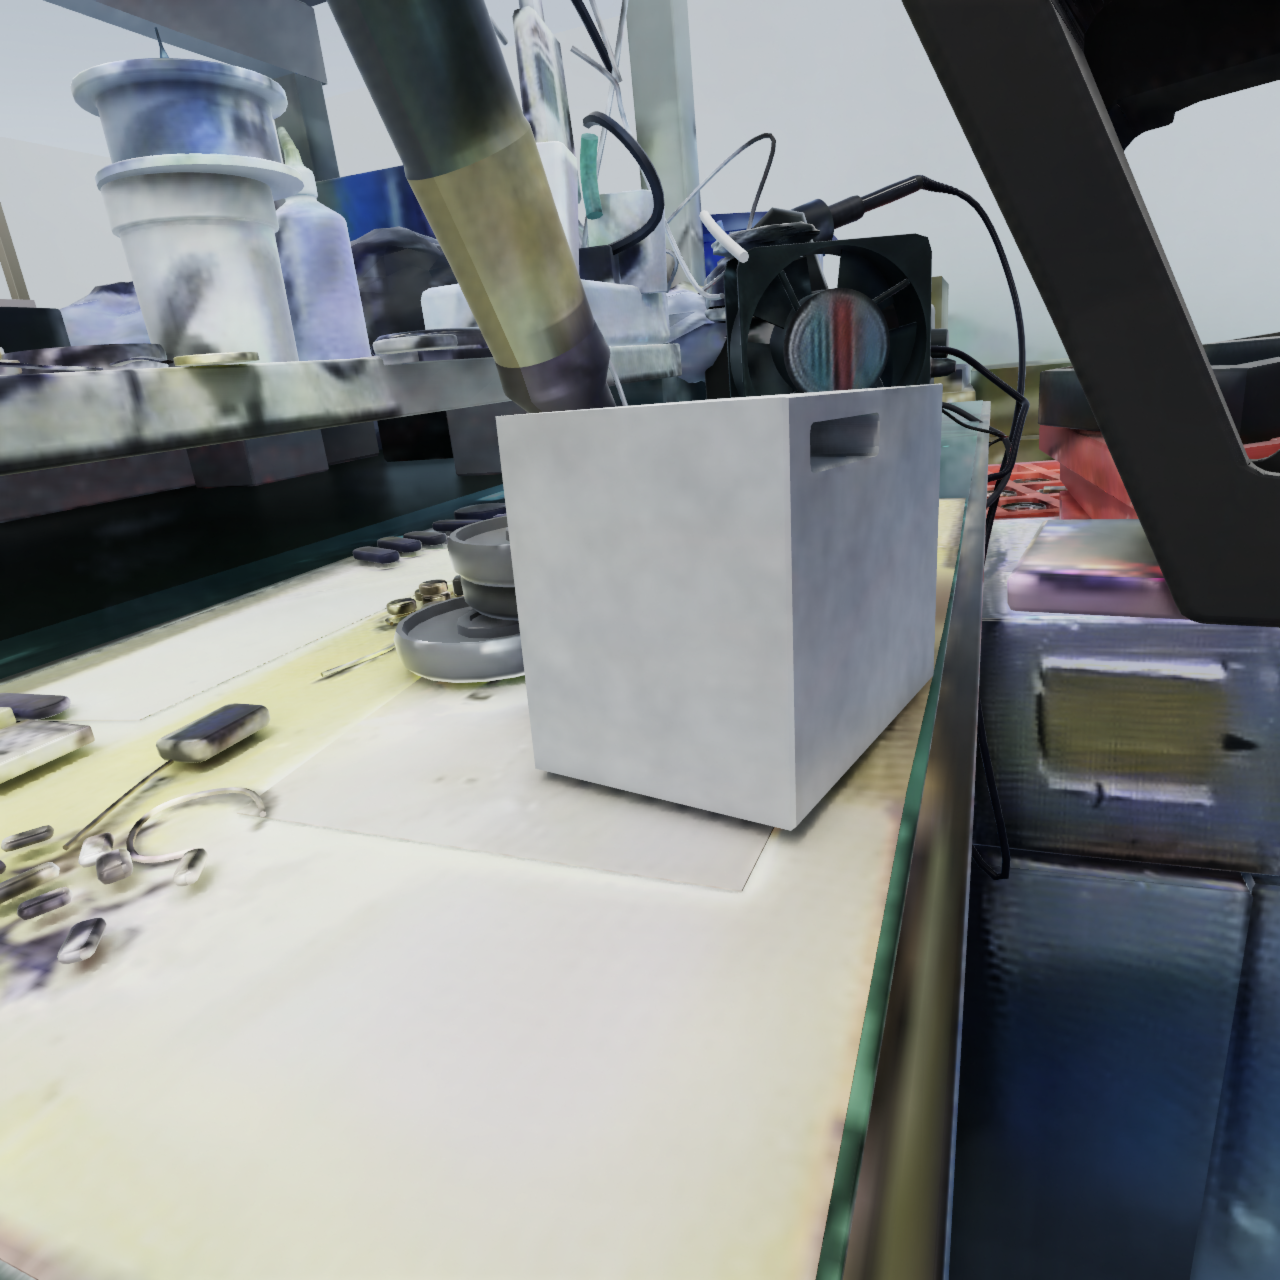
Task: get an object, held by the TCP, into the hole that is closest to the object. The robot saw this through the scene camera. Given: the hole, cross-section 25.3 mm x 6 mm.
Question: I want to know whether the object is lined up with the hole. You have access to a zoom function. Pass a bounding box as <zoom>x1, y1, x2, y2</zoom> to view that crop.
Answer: <zoom>720, 280, 1220, 780</zoom>
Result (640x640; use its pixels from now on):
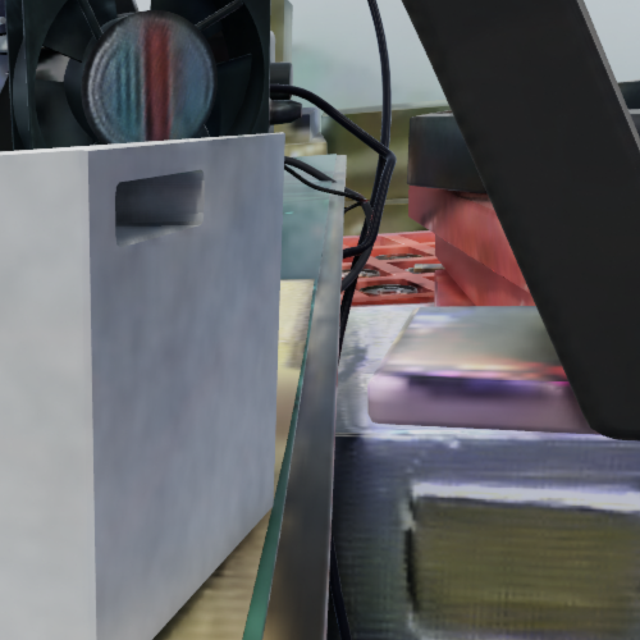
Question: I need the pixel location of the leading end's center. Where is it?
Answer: (390, 361)
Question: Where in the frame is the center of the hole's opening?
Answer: (163, 205)
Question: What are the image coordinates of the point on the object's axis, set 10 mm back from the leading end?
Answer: (506, 363)
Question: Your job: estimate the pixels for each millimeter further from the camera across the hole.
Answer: 3.5
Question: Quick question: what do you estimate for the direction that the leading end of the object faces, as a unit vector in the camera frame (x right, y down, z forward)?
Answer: [-0.83, -0.07, 0.56]
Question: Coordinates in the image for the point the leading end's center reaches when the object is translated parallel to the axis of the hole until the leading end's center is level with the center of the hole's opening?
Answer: (179, 351)
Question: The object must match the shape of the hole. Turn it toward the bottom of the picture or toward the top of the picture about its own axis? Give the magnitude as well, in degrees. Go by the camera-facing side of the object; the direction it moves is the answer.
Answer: up, 8°
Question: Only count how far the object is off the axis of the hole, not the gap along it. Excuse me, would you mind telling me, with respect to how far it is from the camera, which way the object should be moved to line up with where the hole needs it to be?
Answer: Nearer the camera
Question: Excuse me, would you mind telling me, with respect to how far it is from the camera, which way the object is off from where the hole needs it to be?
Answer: Too far from the camera
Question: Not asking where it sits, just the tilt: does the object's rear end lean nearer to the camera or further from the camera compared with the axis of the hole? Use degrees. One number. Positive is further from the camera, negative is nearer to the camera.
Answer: 0
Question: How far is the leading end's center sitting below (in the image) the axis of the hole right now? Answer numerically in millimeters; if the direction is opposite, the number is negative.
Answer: 15.2
